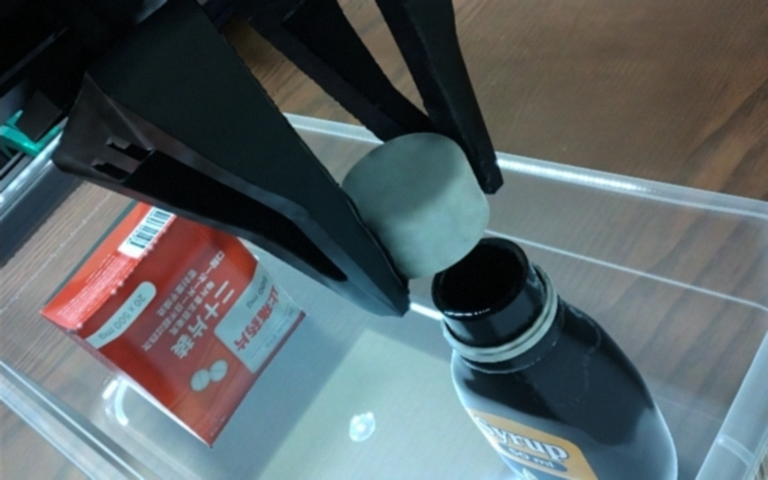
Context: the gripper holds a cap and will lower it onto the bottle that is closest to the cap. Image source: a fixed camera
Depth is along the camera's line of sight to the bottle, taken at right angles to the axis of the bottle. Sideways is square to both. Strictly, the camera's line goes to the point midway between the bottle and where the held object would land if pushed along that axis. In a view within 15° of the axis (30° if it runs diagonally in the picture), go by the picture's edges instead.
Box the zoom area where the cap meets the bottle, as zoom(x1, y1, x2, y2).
zoom(320, 60, 620, 360)
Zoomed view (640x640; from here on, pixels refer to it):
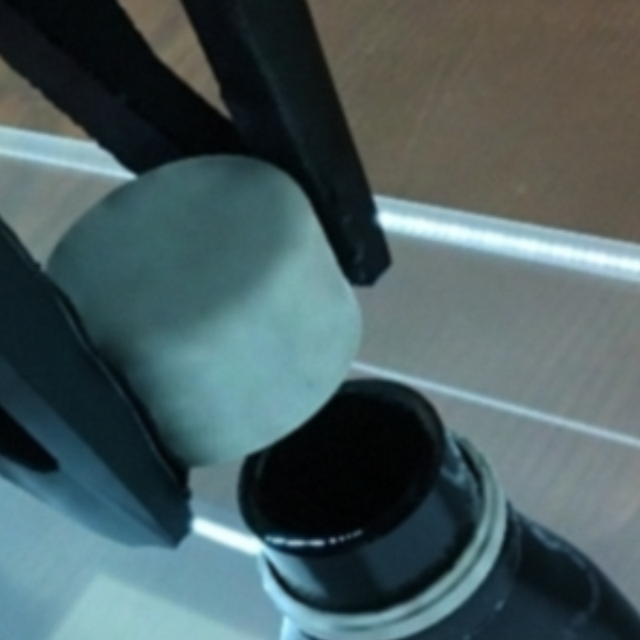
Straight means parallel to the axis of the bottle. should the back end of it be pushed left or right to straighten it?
left
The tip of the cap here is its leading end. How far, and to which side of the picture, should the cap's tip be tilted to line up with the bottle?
4° to the right
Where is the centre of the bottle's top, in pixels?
(336, 461)
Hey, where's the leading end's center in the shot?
(223, 359)
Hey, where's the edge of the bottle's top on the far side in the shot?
(294, 396)
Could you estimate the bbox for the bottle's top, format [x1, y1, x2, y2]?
[237, 374, 441, 554]
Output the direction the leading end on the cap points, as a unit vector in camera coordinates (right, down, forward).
[0.39, 0.67, 0.63]
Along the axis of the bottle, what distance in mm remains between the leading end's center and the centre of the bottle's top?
20.6 mm
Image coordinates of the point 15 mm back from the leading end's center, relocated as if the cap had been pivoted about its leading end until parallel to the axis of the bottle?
(160, 262)
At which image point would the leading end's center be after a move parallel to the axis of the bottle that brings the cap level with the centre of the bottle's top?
(299, 476)
